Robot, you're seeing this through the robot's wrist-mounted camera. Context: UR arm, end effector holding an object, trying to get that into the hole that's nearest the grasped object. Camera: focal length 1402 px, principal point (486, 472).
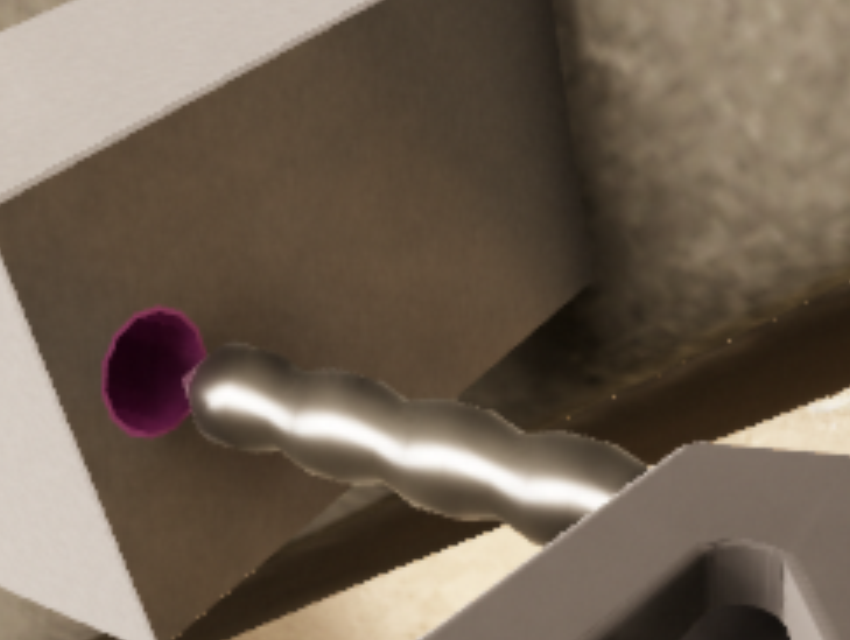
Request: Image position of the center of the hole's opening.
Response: (155, 372)

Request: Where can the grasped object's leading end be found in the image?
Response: (181, 378)

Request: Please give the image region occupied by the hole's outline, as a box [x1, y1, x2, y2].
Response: [106, 312, 202, 432]

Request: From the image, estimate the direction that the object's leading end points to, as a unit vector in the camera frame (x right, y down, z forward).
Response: [-0.84, -0.25, 0.48]

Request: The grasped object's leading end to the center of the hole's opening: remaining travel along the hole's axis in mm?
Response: 0.5 mm

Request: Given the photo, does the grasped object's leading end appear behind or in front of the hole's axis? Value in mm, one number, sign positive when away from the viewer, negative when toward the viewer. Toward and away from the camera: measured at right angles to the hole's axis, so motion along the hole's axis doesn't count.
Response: 3.0

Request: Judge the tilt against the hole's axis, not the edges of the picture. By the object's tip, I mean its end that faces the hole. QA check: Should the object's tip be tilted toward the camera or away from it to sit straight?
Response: The tip should be tilted 5.8° away from the camera.

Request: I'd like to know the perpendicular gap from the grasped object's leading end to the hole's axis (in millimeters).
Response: 3.0
